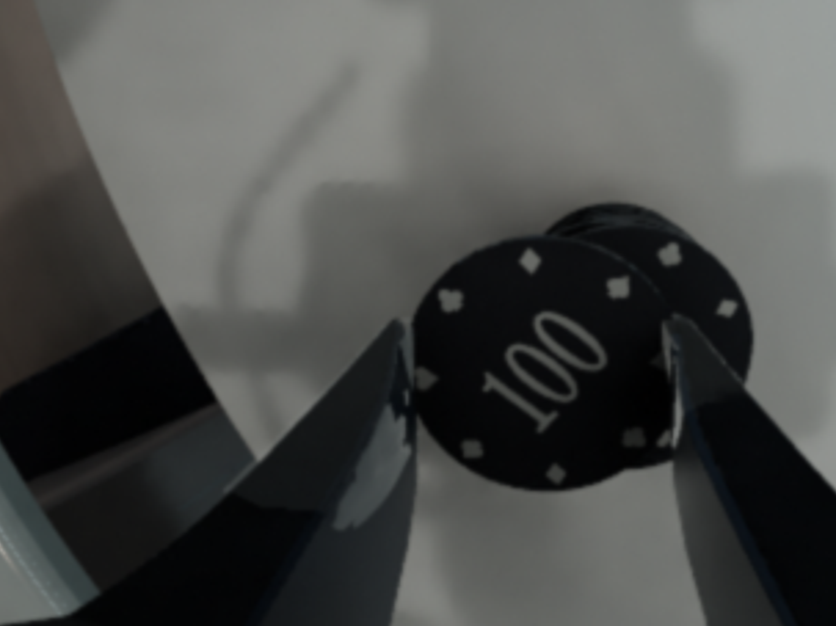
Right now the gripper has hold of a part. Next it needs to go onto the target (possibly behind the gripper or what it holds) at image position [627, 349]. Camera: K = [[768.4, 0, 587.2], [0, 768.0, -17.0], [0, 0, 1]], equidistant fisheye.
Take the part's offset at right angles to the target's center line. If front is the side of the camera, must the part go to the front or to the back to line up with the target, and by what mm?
To the back, 0.8 mm.

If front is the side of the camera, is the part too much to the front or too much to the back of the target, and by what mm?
Too much to the front, 0.8 mm.

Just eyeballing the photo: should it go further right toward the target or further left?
It should go further right.
